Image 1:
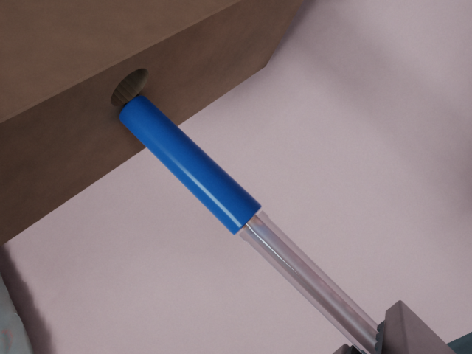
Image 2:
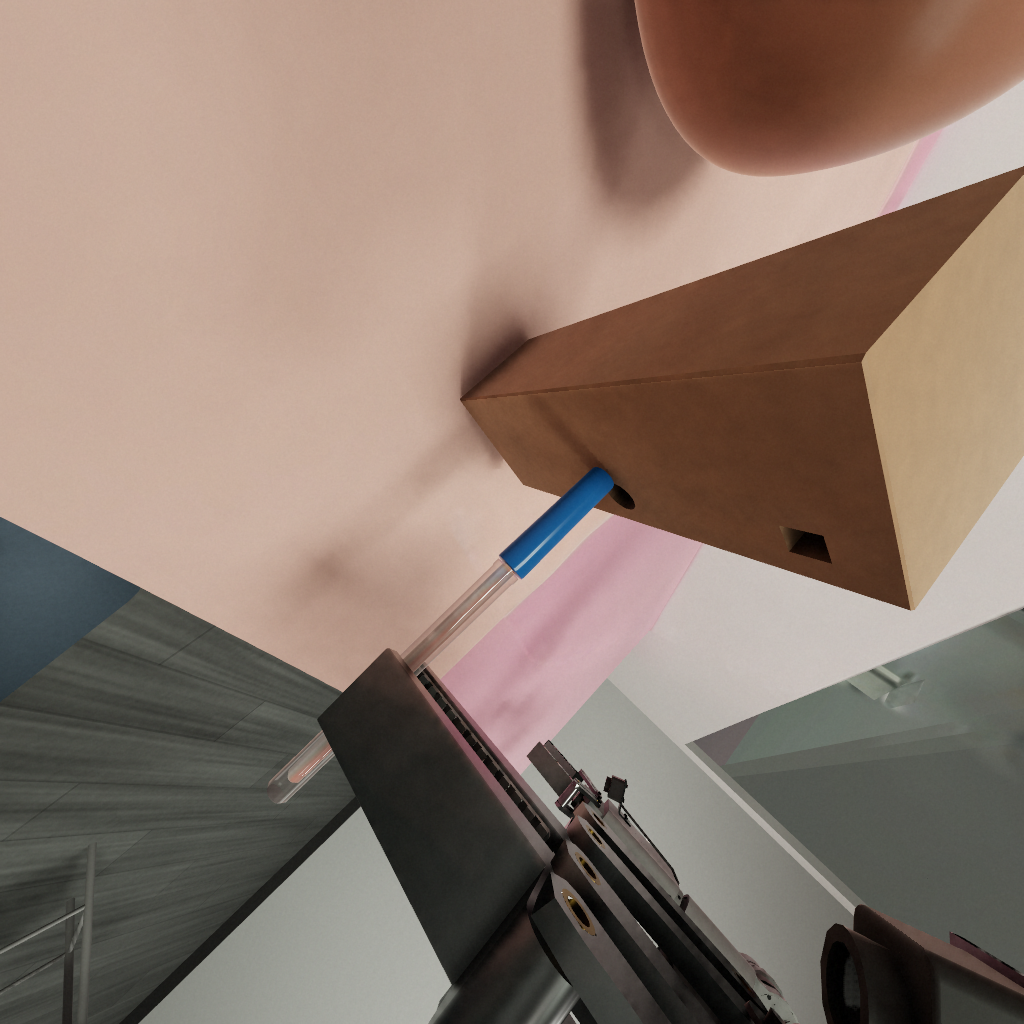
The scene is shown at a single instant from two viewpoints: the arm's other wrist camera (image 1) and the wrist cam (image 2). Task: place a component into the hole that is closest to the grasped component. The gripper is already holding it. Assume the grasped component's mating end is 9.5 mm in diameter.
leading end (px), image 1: (130, 106)
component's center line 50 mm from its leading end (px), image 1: (275, 247)
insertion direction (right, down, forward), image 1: [-0.71, -0.70, 0.12]
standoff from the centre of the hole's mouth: 0.2 mm
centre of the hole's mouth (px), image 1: (130, 87)

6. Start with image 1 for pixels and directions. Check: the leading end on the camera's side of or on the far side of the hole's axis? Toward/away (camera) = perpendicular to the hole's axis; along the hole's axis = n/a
far side

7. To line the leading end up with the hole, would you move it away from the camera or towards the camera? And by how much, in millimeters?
towards, 8.0 mm
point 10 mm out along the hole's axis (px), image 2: (599, 517)
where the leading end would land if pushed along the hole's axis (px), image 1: (130, 106)

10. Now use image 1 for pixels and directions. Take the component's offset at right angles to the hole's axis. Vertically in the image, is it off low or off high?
Low

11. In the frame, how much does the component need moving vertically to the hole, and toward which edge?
3.2 mm, toward the top edge

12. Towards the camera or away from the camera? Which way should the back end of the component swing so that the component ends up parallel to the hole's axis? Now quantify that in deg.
towards, 1°

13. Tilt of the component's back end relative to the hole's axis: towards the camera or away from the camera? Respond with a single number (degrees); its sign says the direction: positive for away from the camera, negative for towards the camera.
1
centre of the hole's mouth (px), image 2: (620, 496)
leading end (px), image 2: (604, 476)
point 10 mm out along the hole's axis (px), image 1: (159, 116)
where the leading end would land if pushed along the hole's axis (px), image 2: (604, 475)
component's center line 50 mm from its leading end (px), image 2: (487, 589)

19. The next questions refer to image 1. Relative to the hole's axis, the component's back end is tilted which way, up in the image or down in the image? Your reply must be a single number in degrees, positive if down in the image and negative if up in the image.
-1

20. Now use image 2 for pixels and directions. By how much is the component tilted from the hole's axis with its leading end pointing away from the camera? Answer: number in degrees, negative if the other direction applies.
-1
